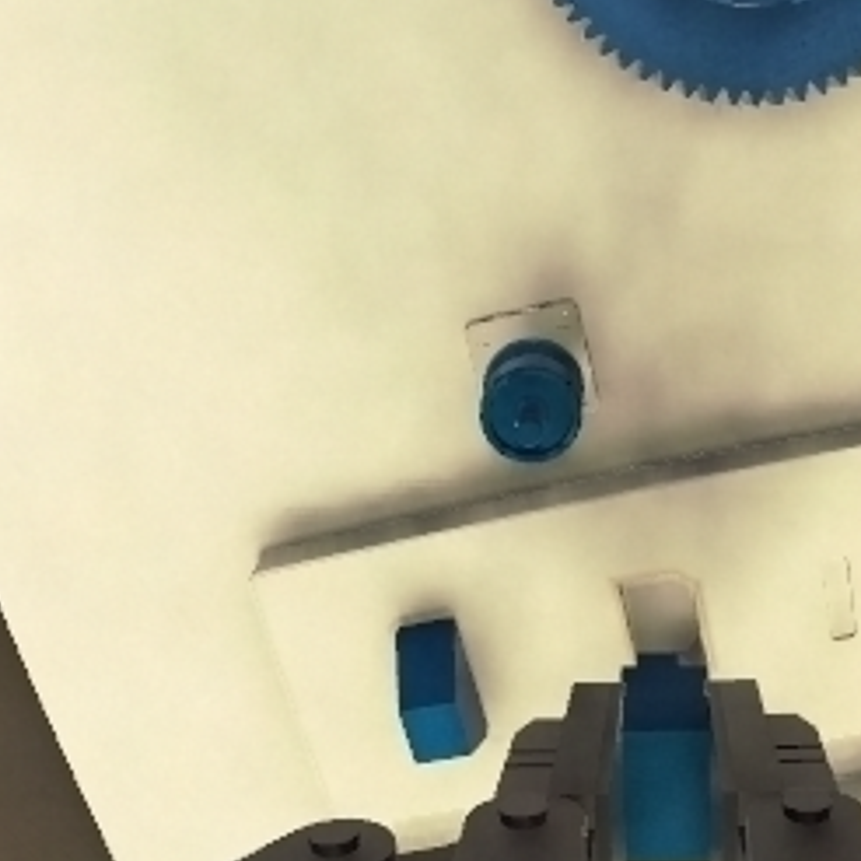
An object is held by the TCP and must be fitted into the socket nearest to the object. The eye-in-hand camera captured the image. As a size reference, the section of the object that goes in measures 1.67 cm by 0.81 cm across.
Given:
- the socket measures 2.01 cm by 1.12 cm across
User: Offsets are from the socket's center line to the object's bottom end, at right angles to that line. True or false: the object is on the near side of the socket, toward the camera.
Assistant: False

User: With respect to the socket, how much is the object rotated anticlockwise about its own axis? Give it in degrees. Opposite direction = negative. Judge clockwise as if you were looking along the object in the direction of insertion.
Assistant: -10

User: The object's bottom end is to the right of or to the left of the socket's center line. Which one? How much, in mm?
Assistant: Left, 1.9 mm

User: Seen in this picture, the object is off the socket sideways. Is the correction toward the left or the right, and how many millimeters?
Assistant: Toward the right, 1.9 mm

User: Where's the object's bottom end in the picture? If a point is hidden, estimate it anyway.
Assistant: x=665, y=702

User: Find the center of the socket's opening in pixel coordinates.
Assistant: x=665, y=632

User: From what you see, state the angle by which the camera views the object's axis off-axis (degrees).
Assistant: 29 degrees

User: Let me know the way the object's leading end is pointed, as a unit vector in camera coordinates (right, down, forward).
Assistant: [0.03, -0.42, 0.91]

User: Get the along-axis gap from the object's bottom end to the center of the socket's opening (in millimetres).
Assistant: 17.3 mm

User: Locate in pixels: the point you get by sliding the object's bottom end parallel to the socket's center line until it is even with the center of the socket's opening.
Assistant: x=656, y=647

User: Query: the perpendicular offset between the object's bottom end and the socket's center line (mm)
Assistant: 3.0 mm
